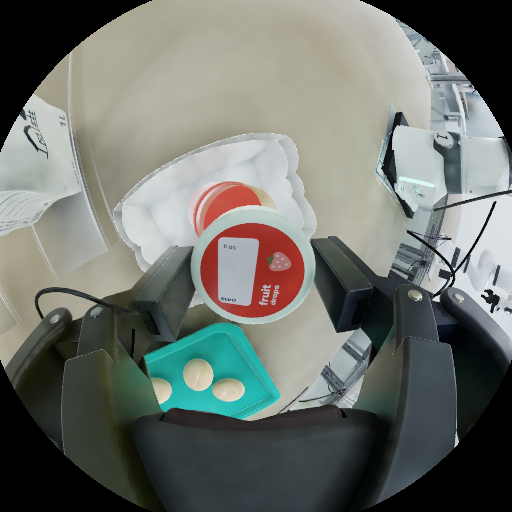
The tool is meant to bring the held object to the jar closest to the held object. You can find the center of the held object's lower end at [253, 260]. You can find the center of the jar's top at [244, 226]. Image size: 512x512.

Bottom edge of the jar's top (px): [245, 263]
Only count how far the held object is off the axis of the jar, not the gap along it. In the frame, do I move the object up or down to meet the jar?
up
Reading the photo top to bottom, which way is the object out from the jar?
Toward the bottom
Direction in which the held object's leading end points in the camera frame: [-0.01, -0.34, 0.94]
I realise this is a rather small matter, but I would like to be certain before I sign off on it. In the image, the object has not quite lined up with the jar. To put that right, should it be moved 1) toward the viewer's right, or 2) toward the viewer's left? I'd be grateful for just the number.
1
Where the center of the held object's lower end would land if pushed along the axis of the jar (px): [239, 248]
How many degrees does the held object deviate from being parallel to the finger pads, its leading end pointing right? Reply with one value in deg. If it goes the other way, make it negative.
0.5
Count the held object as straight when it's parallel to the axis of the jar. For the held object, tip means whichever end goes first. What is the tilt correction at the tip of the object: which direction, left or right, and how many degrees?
Left, 24.7°
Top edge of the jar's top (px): [243, 184]
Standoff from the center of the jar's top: 20 mm
